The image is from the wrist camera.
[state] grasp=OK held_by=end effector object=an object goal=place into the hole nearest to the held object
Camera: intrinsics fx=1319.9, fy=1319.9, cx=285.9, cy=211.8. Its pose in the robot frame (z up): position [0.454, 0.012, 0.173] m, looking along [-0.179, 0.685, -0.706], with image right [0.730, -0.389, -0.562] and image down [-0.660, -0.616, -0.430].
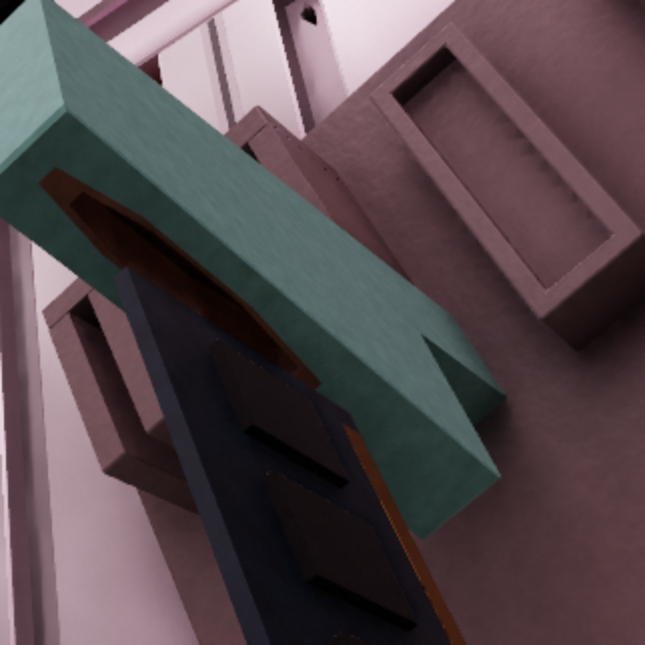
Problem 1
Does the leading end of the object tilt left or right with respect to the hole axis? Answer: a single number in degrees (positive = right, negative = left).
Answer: -3.7

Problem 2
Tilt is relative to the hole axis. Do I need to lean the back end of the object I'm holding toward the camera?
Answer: Yes.

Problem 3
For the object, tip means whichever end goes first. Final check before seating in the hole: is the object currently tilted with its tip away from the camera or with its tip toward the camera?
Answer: It is tilted with its tip 11.6° toward the camera.

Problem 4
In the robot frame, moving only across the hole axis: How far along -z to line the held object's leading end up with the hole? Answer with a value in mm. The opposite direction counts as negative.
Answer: 4.7

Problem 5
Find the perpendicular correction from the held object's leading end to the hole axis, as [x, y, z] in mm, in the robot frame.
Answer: [-5.4, -1.2, -4.7]

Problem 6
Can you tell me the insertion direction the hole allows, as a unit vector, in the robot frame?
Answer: [0.00, 0.97, -0.25]

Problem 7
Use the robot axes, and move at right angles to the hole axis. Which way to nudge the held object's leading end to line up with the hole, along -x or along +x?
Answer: -x

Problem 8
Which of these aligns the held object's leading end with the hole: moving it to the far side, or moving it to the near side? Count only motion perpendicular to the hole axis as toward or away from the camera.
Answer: far side

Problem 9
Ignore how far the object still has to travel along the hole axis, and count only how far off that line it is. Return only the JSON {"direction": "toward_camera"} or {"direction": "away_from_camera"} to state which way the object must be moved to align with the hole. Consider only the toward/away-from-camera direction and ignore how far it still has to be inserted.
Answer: {"direction": "away_from_camera"}

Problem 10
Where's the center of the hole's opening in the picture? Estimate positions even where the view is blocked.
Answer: x=190, y=290

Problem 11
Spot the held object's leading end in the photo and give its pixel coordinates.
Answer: x=241, y=350

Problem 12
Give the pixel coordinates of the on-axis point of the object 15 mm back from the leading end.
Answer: x=305, y=492

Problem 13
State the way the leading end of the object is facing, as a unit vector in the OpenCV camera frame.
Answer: [-0.34, -0.62, 0.71]

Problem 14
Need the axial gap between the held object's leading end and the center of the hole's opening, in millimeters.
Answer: 20.4

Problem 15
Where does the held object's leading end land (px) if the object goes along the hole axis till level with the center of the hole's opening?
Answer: x=197, y=226

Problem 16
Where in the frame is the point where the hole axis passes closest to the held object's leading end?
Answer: x=233, y=421

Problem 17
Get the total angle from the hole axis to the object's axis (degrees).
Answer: 12.2
